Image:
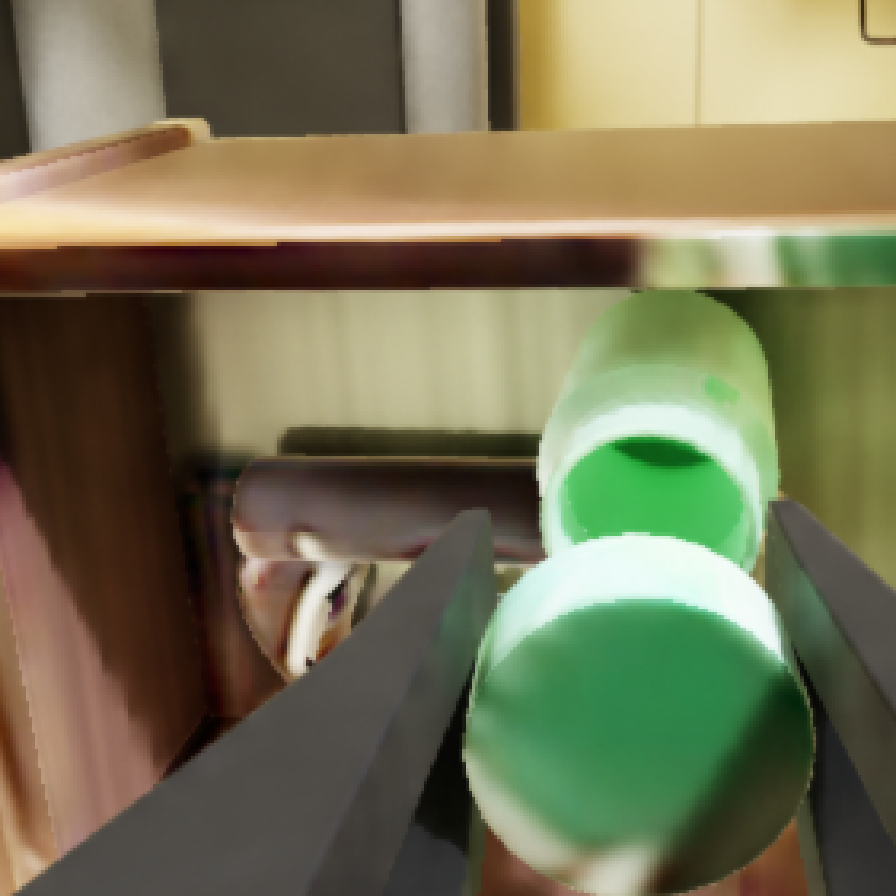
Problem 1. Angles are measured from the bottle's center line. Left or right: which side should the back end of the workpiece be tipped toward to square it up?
Left

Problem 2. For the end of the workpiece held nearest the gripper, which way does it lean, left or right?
right

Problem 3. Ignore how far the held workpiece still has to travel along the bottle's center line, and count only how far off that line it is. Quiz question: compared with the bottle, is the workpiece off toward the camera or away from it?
Away from it

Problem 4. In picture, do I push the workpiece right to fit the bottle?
No

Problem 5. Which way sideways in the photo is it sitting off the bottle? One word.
right

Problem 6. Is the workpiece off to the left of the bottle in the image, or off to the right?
It's off to the right.
